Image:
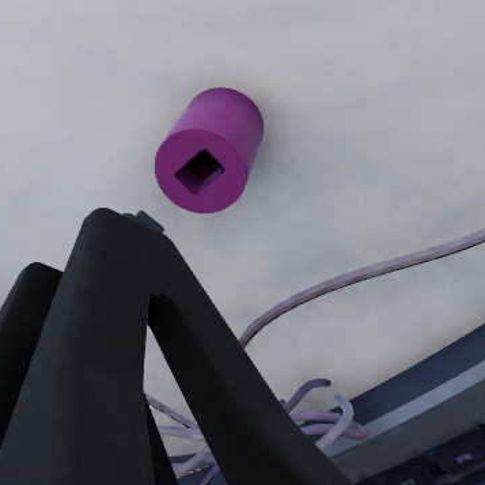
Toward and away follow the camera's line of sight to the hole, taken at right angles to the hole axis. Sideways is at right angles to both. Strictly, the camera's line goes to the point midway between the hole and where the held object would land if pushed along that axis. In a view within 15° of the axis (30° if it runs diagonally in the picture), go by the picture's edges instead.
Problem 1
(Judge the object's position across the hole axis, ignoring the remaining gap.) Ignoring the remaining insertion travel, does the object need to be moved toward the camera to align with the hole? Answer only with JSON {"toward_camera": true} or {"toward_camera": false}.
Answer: {"toward_camera": false}
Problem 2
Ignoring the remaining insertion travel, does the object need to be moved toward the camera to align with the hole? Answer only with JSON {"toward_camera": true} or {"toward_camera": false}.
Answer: {"toward_camera": false}
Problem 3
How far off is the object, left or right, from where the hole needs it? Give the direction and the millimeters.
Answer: 4.2 mm left
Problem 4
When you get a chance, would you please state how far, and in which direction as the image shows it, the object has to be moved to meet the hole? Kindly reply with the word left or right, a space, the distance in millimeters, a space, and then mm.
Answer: right 4.2 mm
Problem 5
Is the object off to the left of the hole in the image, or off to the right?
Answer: It's off to the left.
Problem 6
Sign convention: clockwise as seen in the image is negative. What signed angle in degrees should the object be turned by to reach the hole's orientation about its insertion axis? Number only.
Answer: -7
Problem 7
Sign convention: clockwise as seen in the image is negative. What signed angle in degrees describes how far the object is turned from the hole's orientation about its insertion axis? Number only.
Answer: 7
